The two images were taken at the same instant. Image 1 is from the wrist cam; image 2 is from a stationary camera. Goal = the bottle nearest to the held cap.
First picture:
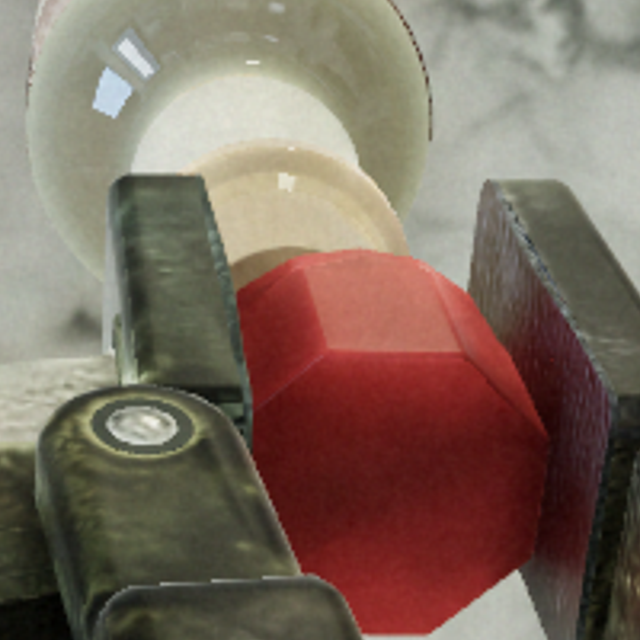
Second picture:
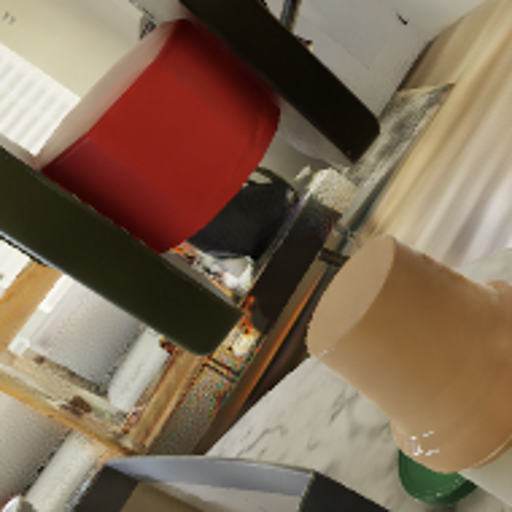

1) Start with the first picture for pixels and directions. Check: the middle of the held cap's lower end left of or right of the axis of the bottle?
Right
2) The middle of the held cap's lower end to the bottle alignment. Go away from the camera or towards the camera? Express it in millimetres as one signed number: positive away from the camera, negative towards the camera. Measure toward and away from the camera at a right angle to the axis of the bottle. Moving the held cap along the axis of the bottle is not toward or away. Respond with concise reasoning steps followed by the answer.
The first picture: leading end at (343, 391), bottle at (287, 347)
The second picture: leading end at (209, 176), bottle at (349, 291)
Let g be the gap along the axis, d the offset away from the first picture's camera, and s the offset to the right in the first picture
s ≈ 3.2 mm
In the first picture it looks 4.3 mm out along the axis: 0.32 g + 0.95 d - 0.03 s = 4.3
In the second picture it looks 21.9 mm out along the axis: 0.94 g - 0.31 d + 0.12 s = 21.9
Solving: g = 22.0 mm, d = -2.8 mm
=> 2.8
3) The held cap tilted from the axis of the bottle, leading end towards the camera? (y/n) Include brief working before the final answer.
If it were straight, the held cap would be seen about 20° from end-on
It's seen about 32° from end-on
Its tail end leans 32 - 20 = 12° away from the camera, so its leading end points towards the camera
=> Yes
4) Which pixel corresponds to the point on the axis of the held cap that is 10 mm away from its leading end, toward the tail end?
(366, 463)
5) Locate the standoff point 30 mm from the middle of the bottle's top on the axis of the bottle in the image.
(324, 477)
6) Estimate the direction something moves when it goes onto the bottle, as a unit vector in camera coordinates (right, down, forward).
[-0.02, -0.27, 0.96]
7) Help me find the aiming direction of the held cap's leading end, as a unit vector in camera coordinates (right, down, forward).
[-0.07, -0.45, 0.89]
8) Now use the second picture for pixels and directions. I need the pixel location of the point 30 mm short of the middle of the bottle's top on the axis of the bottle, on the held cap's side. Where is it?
(140, 149)
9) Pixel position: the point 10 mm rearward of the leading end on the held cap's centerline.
(141, 121)
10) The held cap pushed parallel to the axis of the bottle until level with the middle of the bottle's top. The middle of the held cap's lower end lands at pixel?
(350, 273)
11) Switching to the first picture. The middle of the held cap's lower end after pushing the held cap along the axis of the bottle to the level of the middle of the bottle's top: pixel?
(314, 305)
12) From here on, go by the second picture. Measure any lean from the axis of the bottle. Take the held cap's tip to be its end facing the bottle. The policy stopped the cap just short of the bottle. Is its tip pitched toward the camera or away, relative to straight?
Its tip is pitched away from the camera.
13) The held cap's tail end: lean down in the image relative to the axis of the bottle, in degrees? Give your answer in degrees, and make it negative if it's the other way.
-4
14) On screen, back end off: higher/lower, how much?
Higher, 4°
